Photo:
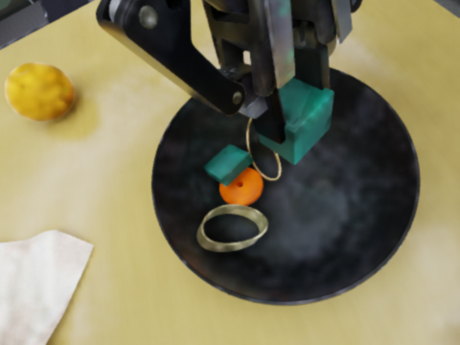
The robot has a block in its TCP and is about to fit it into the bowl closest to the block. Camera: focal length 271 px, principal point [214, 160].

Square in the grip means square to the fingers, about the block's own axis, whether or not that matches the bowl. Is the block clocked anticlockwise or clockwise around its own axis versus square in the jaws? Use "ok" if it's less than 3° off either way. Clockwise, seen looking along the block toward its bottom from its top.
ok
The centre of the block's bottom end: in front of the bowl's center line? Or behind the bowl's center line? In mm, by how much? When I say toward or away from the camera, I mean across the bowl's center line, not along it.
15.5 mm behind
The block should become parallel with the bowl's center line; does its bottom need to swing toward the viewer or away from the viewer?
Away
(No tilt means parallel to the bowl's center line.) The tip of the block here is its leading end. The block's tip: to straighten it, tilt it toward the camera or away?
Away, by 7.8°.
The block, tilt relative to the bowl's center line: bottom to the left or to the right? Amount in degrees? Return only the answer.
1.9° right
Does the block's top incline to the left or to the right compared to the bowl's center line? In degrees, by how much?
1.9° left
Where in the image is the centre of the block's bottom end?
[293, 135]
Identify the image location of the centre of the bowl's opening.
[268, 161]
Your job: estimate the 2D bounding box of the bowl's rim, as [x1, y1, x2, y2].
[154, 64, 415, 300]
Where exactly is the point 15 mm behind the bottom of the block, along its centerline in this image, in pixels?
[293, 120]
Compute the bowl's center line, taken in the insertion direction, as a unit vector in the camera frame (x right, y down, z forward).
[0.25, 0.41, 0.88]
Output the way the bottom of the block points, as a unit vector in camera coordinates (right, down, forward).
[0.27, 0.53, 0.81]
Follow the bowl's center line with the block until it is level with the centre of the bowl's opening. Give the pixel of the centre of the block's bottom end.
[293, 138]
